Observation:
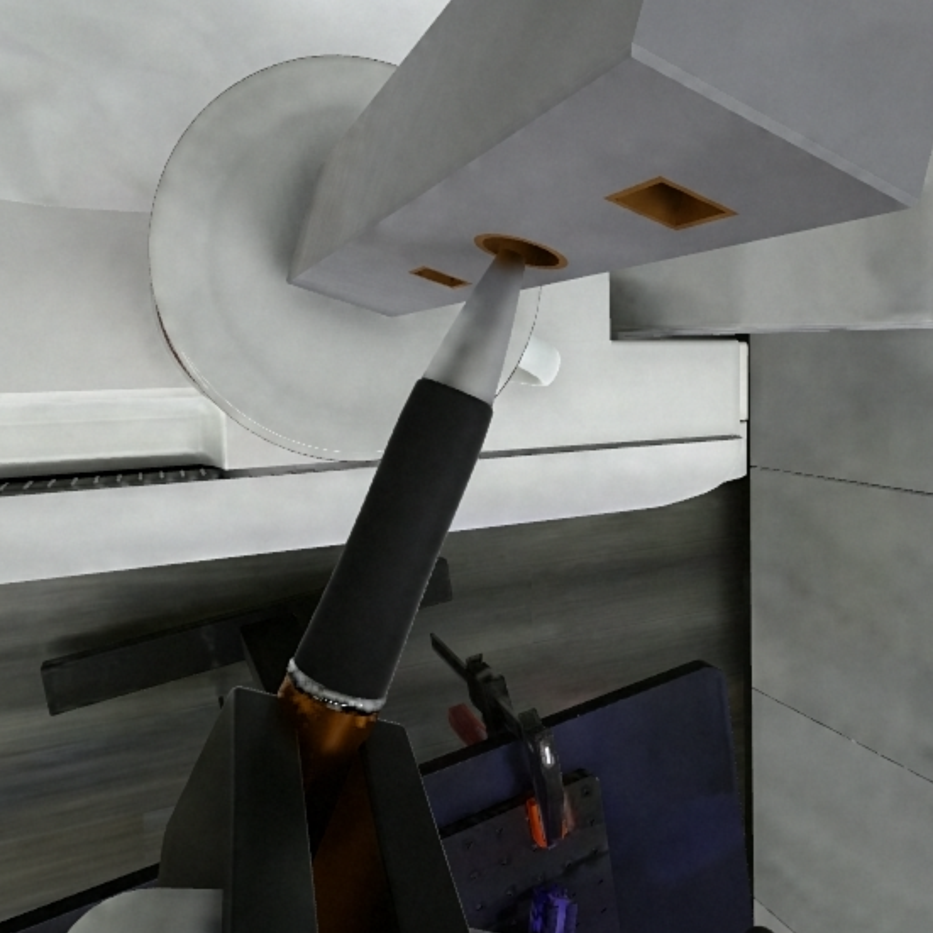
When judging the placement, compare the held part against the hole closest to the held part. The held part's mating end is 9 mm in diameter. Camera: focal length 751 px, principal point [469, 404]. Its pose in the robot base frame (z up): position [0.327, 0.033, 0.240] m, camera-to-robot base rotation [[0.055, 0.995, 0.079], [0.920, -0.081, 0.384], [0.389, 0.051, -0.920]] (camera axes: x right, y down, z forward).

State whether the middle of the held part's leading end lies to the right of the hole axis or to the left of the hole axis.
left
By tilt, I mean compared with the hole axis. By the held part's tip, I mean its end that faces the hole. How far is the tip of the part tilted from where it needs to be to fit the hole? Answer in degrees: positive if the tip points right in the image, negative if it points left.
+7°
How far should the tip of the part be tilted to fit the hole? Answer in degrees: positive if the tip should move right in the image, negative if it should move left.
-7°
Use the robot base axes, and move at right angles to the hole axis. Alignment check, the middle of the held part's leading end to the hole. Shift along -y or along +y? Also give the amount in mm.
0.6 mm +y
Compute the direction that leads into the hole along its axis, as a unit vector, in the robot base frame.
[-0.94, 0.34, 0.00]
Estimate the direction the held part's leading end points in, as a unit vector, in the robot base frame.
[-0.89, 0.45, 0.05]
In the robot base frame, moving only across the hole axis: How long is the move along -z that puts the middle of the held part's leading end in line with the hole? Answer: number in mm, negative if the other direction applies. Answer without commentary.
-0.6
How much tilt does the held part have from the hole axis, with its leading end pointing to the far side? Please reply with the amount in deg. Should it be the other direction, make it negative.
0
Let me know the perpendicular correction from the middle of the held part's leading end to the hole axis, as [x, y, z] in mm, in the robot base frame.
[0.2, 0.6, 0.6]
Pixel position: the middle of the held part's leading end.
[513, 255]
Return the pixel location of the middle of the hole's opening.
[520, 252]
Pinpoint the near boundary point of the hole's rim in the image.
[523, 241]
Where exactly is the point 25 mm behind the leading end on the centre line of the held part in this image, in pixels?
[435, 444]
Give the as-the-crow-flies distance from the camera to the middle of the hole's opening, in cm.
9.4 cm
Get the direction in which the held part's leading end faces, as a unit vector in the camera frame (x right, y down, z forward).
[0.38, -0.92, 0.06]
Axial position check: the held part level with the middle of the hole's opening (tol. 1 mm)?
yes
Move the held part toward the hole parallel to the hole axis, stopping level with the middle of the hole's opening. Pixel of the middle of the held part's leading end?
[514, 251]
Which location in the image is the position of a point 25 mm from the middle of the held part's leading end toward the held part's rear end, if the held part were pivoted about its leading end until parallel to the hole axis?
[460, 452]
